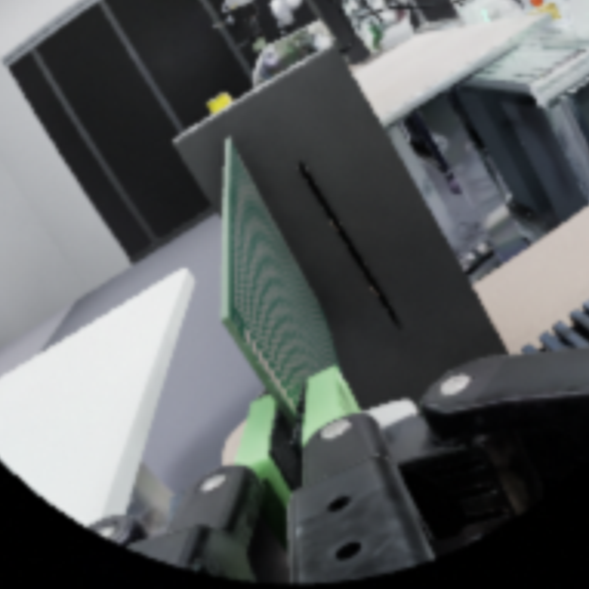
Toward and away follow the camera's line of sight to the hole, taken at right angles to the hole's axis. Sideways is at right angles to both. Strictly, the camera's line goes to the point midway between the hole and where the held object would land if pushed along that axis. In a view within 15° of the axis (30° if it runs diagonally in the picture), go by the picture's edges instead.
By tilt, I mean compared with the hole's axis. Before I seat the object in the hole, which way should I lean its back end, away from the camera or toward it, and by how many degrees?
Toward the camera, by 8.2 degrees.
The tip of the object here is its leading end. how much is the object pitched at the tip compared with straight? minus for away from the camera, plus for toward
+8.2°
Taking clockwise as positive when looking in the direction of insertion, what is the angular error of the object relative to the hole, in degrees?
4.9°
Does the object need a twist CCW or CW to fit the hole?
It needs a 4.9° twist CCW.
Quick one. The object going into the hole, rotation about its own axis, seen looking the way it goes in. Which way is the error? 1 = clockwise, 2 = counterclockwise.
1
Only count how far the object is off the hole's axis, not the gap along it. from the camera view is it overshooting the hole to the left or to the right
to the left
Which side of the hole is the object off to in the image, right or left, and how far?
Left, 23.5 mm
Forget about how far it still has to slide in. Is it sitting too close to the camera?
Yes
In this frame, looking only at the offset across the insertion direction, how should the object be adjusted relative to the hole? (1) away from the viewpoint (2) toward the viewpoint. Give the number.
1
